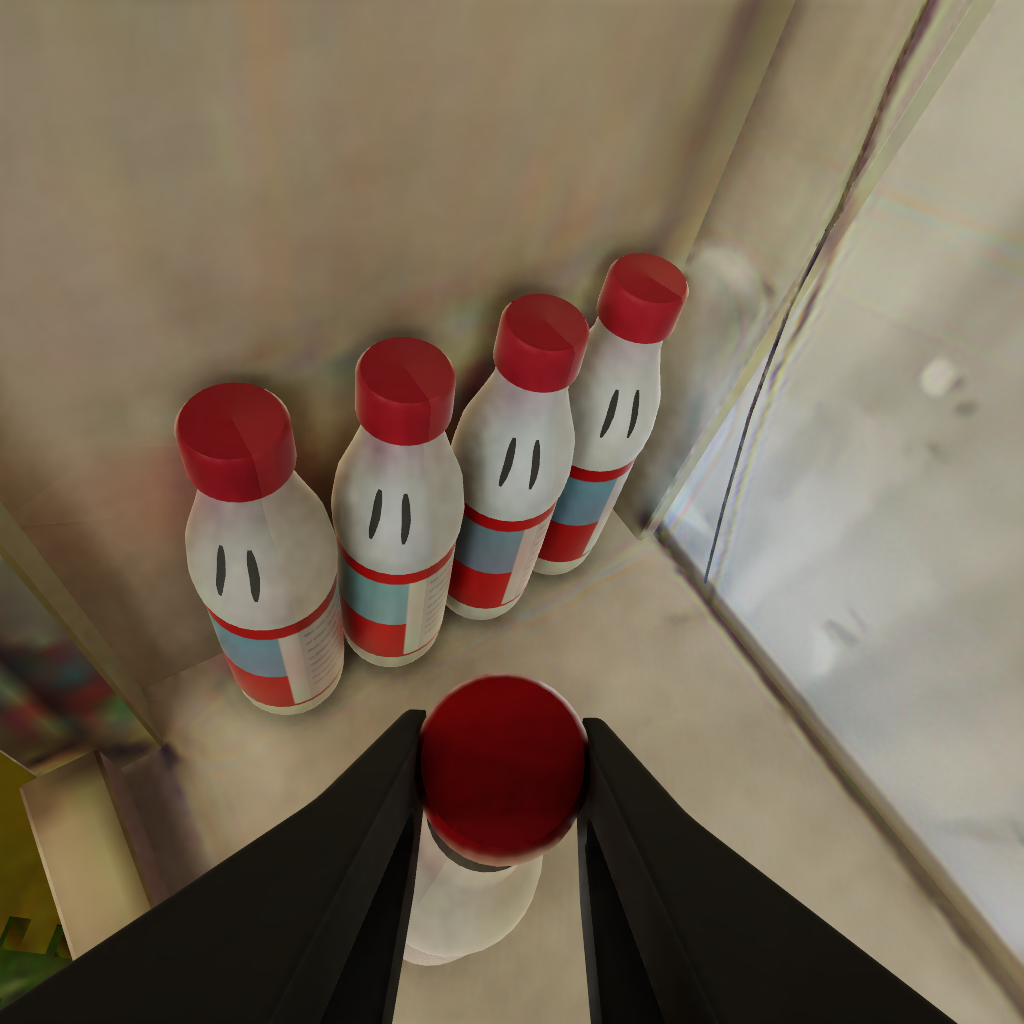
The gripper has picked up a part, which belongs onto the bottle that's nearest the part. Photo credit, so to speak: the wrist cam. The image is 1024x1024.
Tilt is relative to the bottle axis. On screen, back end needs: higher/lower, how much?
Higher, 5°
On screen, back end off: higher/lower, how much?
Lower, 5°
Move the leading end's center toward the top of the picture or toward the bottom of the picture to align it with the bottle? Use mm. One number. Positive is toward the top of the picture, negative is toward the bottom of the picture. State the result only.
0
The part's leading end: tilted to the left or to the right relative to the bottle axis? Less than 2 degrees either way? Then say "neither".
right
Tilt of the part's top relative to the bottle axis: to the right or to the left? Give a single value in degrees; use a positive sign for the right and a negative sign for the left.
-8
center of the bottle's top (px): (486, 804)
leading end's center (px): (502, 775)
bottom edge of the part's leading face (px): (501, 867)
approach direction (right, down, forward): [-0.16, 0.55, 0.82]
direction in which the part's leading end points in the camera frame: [-0.02, 0.48, 0.87]
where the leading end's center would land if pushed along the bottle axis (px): (485, 802)
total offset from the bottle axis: 1 mm
